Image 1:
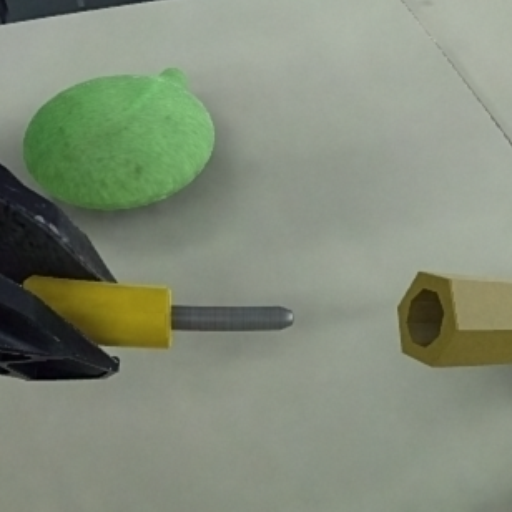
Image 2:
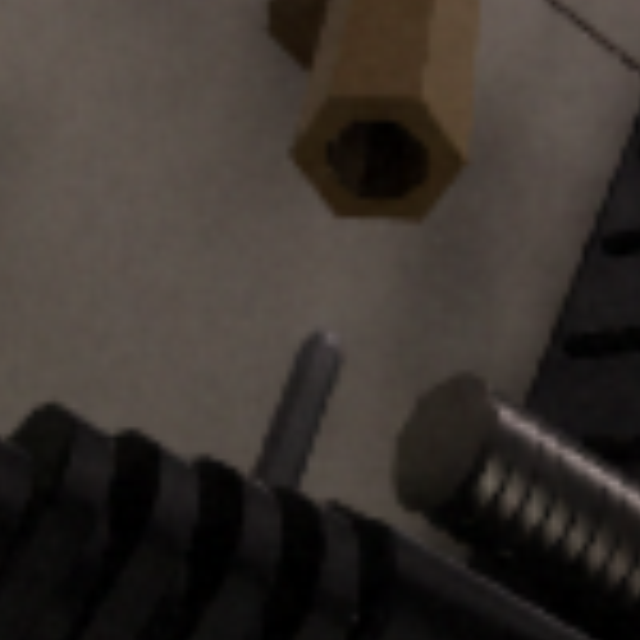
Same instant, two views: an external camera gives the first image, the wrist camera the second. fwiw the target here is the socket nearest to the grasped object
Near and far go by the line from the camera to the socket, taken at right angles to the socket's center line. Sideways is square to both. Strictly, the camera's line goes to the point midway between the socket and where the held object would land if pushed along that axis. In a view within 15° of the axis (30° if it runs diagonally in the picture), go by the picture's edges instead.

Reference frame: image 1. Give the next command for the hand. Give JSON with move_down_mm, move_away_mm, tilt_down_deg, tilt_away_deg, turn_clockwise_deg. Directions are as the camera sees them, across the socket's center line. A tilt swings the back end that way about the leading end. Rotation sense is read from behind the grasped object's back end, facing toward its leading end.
{"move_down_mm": -2.6, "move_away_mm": -3.7, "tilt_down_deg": -9, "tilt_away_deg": -13, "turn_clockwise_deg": 0}
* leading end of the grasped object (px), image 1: (292, 317)
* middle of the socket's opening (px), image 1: (424, 317)
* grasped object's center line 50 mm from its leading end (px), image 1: (75, 311)
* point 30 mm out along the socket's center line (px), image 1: (319, 309)
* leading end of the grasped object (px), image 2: (327, 337)
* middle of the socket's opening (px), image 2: (376, 160)
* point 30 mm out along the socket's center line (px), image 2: (353, 294)
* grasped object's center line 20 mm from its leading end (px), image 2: (279, 468)
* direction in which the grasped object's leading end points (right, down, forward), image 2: [0.36, -0.71, 0.60]
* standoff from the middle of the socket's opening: 35 mm
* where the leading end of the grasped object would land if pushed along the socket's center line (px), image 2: (357, 177)
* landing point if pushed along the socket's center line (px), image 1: (415, 327)
